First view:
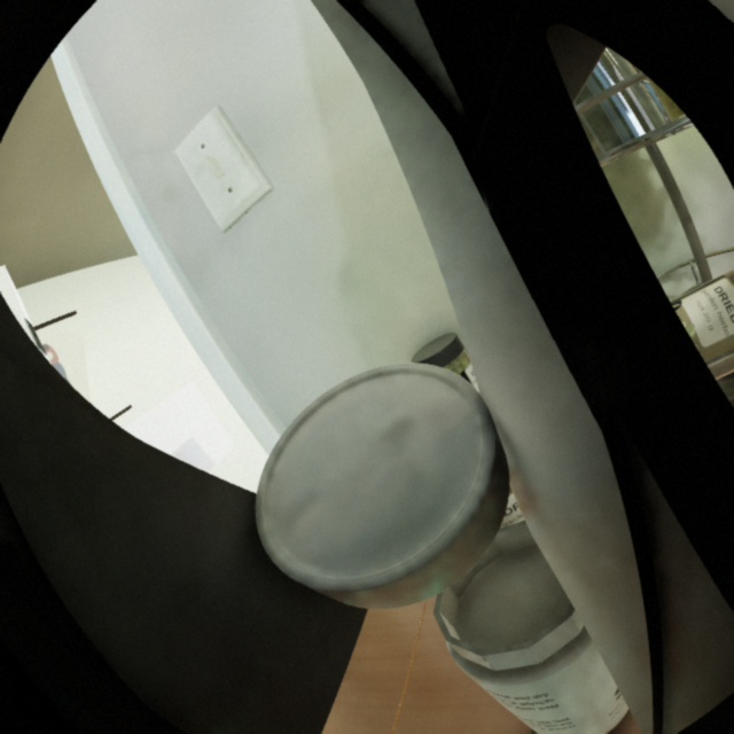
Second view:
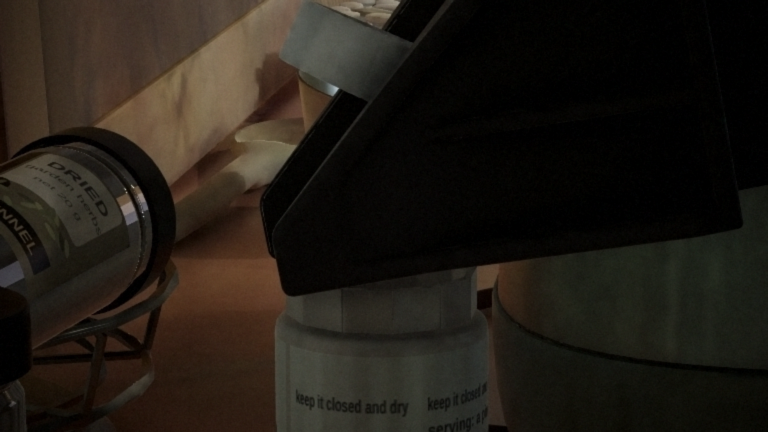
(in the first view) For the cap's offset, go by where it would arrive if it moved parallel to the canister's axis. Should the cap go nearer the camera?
Yes

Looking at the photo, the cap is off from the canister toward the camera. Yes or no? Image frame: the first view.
No

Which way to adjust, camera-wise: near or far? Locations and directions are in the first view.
Near.

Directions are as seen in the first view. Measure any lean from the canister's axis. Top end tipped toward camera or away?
toward

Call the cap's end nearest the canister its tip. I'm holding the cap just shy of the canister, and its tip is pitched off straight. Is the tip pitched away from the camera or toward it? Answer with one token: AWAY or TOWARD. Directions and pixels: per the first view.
AWAY

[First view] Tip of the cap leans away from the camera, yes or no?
Yes

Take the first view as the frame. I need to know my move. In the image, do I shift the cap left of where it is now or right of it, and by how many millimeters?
Right of it, 8.8 mm

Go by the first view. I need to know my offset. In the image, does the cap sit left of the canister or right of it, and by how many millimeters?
Left of it, 8.8 mm
